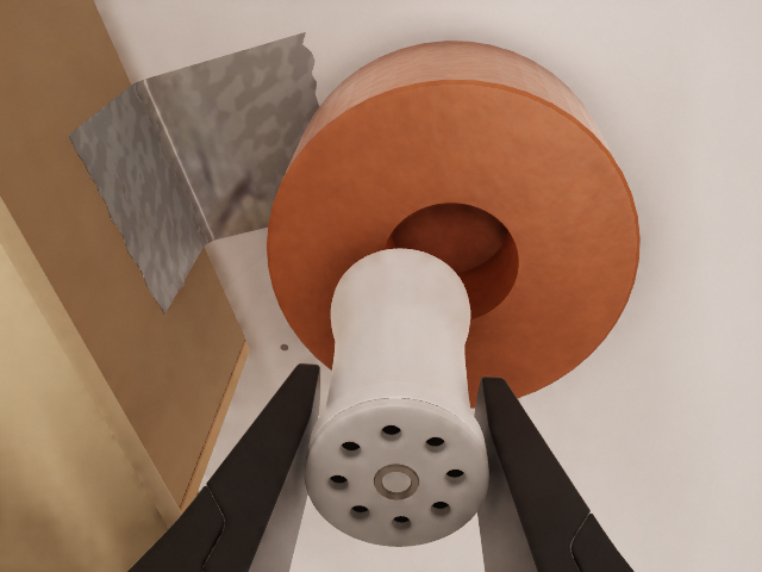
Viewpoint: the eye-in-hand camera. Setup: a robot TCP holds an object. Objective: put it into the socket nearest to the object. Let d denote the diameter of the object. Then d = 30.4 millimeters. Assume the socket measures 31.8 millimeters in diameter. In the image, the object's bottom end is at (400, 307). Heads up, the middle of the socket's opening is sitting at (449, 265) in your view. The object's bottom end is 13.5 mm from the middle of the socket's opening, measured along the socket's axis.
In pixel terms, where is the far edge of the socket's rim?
(447, 322)
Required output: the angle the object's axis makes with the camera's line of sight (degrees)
30
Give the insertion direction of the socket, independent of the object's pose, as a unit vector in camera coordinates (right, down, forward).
[0.06, -0.50, 0.86]
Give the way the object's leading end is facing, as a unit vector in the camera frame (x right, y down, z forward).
[0.03, -0.47, 0.88]
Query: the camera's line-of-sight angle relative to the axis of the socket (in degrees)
29
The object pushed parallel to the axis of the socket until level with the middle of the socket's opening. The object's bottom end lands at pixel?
(402, 277)
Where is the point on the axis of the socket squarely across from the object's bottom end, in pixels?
(450, 295)
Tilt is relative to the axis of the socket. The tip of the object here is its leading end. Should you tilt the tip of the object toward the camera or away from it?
toward
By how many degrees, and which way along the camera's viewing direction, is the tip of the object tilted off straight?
2° away from the camera
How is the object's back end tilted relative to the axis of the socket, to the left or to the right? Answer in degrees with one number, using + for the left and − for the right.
-2
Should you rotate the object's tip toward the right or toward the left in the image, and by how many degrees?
Toward the right, 2°
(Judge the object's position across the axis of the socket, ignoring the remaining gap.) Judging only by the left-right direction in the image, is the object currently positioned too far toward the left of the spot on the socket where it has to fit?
Yes
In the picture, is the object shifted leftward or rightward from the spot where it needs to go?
It's shifted leftward.
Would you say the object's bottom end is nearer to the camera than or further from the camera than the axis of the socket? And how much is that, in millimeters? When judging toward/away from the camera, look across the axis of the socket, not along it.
3.5 mm further
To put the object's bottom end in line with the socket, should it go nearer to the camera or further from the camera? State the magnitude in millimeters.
3.5 mm nearer
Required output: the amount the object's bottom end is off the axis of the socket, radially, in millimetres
11.5
